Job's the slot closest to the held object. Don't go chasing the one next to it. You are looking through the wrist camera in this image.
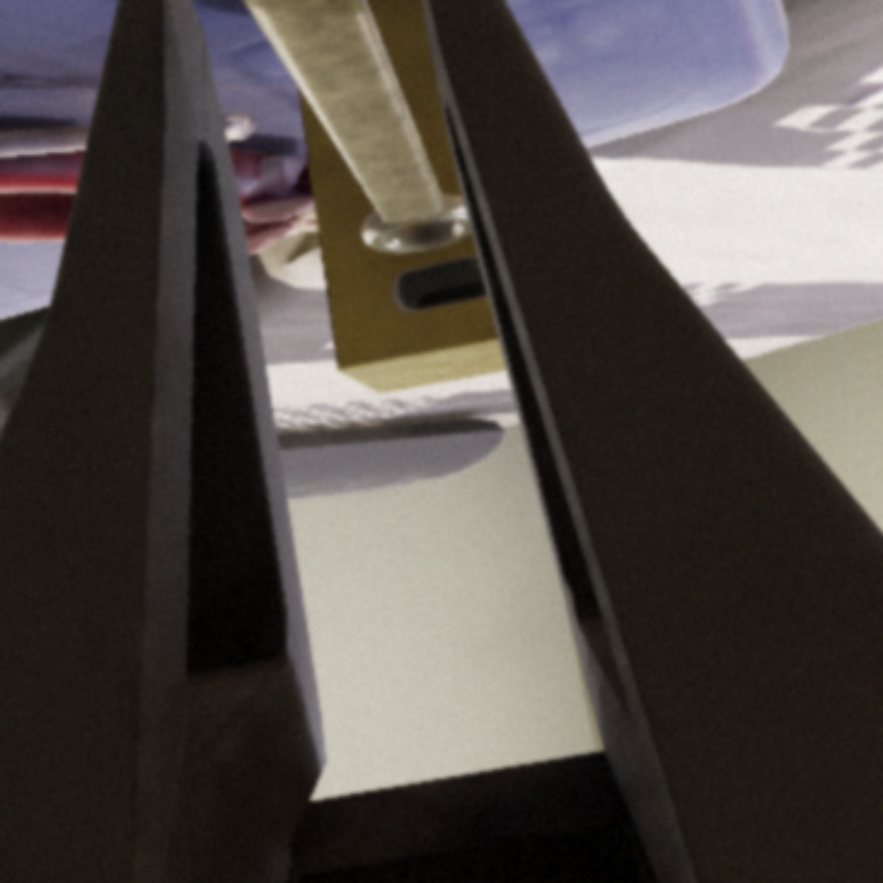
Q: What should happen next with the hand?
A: It's lined up and straight, so guide it straight in.
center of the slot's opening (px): [455, 280]
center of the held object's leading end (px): [428, 240]
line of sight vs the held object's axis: 17 degrees
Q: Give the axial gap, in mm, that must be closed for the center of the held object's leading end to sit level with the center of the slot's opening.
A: Can't tell exactly from nearly end-on: about 26 to 48 mm. A side view would settle it.
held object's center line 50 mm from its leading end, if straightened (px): [362, 138]
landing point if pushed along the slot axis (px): [455, 281]
